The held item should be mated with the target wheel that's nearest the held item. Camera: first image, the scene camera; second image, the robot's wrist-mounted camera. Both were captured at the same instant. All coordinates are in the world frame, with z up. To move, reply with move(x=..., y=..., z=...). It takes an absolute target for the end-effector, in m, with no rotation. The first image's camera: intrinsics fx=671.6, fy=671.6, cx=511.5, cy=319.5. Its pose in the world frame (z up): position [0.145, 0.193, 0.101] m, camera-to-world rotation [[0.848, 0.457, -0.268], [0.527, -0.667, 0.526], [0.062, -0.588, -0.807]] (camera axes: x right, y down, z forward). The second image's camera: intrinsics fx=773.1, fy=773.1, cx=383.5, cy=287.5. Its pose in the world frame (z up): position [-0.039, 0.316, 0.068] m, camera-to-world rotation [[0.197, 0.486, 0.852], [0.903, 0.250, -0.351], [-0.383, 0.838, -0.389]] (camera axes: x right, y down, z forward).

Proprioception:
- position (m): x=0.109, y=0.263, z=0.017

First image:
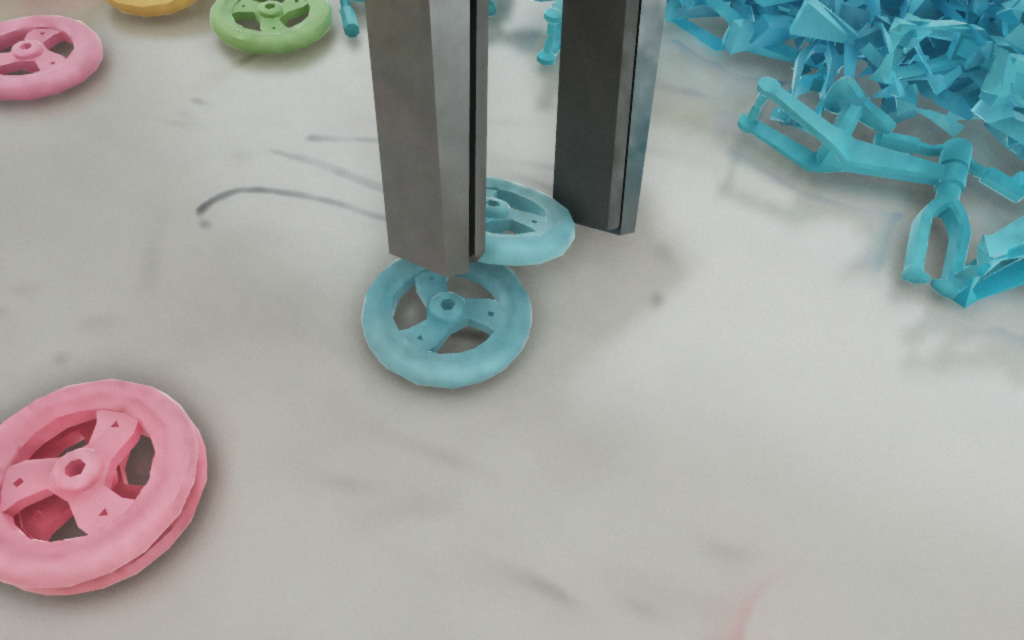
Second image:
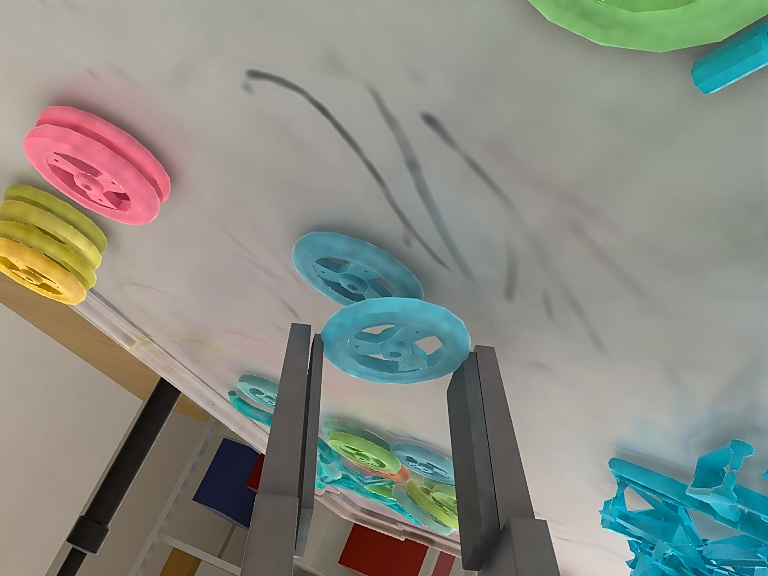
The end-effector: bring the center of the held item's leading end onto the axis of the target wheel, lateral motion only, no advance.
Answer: move(x=0.109, y=0.249, z=0.017)
